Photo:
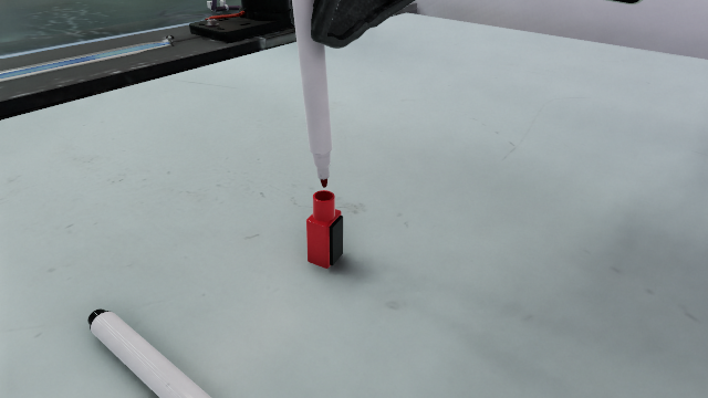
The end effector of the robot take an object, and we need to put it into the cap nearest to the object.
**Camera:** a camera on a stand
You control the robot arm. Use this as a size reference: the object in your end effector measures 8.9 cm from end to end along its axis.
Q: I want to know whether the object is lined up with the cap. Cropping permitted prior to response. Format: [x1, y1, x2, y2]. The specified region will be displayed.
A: [270, 120, 390, 240]
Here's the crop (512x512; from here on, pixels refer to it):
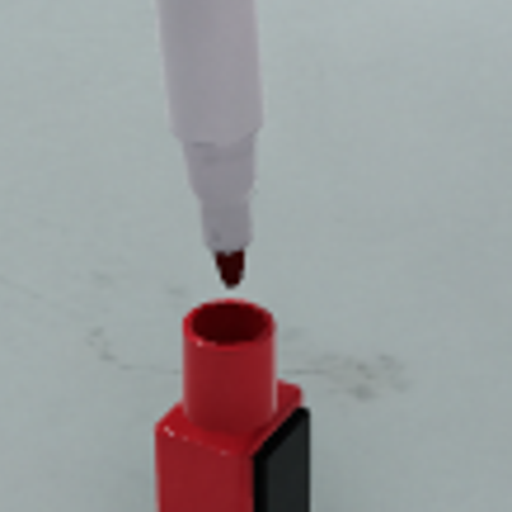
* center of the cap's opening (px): (228, 323)
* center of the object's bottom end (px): (232, 284)
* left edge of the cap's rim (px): (190, 324)
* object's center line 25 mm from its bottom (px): (210, 55)
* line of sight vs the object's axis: 55.2°
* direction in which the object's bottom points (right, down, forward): [0.04, 0.80, 0.60]
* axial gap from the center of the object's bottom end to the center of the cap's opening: 2.7 mm
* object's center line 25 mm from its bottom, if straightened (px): (229, 47)
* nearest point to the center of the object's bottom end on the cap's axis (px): (228, 300)
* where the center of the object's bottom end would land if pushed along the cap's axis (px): (232, 307)
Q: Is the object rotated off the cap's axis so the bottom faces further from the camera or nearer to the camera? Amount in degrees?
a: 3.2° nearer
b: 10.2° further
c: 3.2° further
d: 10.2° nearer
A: c
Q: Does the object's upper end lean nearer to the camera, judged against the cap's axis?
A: yes
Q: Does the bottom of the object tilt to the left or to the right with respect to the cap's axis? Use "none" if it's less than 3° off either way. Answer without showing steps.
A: right
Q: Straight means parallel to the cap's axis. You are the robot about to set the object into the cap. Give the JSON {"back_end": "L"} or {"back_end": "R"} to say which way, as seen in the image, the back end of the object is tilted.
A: {"back_end": "L"}
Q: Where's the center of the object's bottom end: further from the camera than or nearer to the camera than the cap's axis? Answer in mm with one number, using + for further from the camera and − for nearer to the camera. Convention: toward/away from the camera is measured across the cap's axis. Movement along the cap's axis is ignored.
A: +2.9
